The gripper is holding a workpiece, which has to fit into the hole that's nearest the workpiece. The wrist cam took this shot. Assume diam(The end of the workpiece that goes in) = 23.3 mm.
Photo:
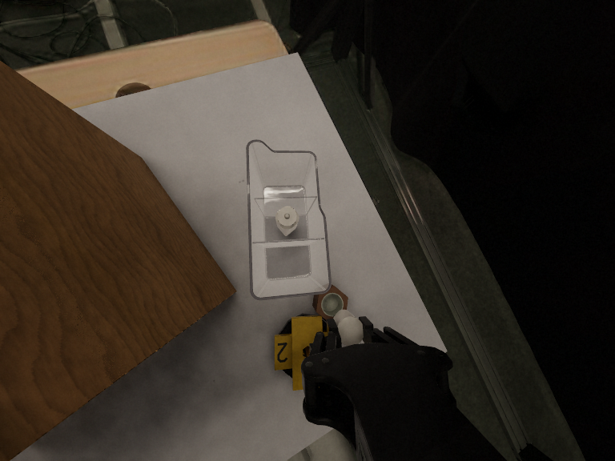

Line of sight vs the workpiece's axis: 22 degrees

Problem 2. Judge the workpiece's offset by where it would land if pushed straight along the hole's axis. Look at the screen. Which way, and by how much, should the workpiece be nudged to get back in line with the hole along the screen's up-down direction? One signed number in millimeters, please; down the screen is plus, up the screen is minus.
-12.6 mm

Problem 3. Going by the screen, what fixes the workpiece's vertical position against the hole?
Bring it higher
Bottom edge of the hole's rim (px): (332, 315)

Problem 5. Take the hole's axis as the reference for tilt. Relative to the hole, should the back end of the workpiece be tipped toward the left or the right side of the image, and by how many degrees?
Toward the right side, 5 degrees

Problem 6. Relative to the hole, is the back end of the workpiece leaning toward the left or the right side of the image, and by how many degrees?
Toward the left side, 5 degrees
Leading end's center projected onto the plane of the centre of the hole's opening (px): (338, 315)
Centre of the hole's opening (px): (332, 304)
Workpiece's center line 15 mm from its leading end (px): (347, 326)
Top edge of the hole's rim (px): (332, 293)
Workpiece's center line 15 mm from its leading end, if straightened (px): (348, 326)

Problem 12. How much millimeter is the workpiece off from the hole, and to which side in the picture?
7.5 mm to the right
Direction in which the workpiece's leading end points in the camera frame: [-0.04, 0.14, 0.99]
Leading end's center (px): (343, 321)

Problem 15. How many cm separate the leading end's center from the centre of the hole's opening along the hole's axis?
Can't tell exactly from this far: about 0.30 to 2.60 cm. A closer look would help.
